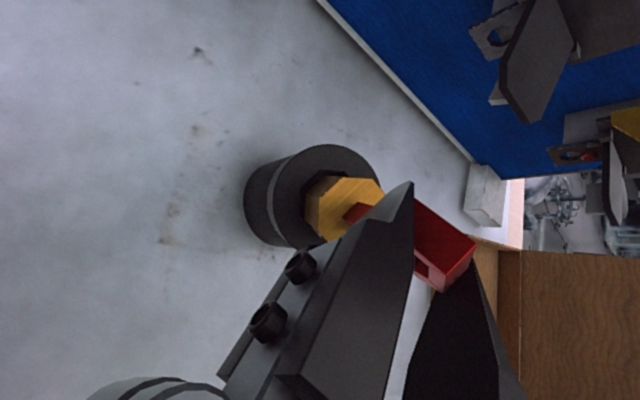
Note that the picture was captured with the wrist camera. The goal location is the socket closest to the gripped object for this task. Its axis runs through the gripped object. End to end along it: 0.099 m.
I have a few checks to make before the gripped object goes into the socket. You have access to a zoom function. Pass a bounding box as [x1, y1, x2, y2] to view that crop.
[270, 90, 570, 390]
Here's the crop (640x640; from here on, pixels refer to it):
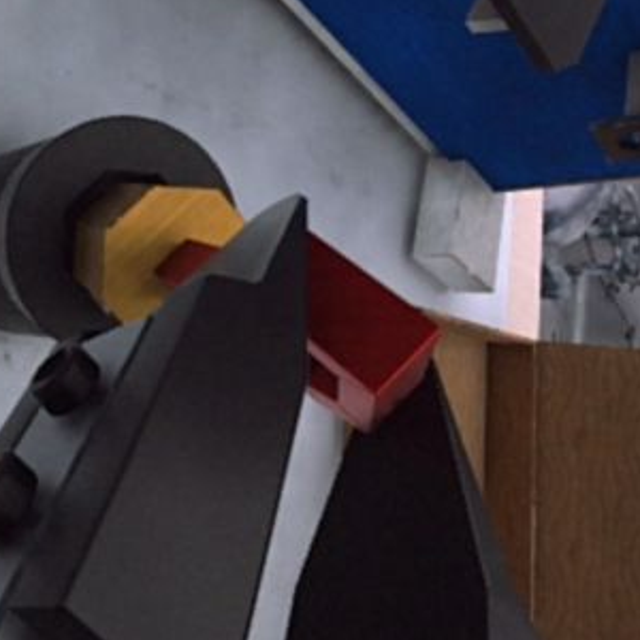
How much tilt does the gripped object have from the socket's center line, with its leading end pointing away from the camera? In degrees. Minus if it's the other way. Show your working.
If it were straight, the gripped object would be seen about 20° from end-on
It's seen about 17° from end-on
Its back end leans 20 - 17 = 3° toward the camera, so its leading end points away from the camera
Answer: 3
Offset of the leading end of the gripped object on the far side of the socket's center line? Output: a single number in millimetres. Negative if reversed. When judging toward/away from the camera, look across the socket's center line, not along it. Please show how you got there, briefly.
Leading end at (139,251), socket at (129,239)
Gap along the axis ≈ 1.8 mm
Pushed straight in, it lands at (137,250)
Its miss has a component of 9.5 px away from the camera
Scale that way ≈ 3.76 px/mm
Offset = 9.5 / 3.76 = 2.5 mm
Answer: 2.5
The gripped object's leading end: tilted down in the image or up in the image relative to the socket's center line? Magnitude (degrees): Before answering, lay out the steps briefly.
Leading end at (139,251)
50 mm back along its center line: (218,283)
If it were straight, that would be at (235,267)
The difference has a component of 17.9 px down in the image
At about 5.73 px/mm, that's 17.9 / 5.73 = 3.1 mm
Its back end leans asin(3.1 / 50) = 4° that way, so its leading end points up in the image
Answer: up, 4 deg
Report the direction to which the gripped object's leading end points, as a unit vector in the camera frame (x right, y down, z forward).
[-0.22, -0.09, 0.97]
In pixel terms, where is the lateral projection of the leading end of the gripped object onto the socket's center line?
(131,239)
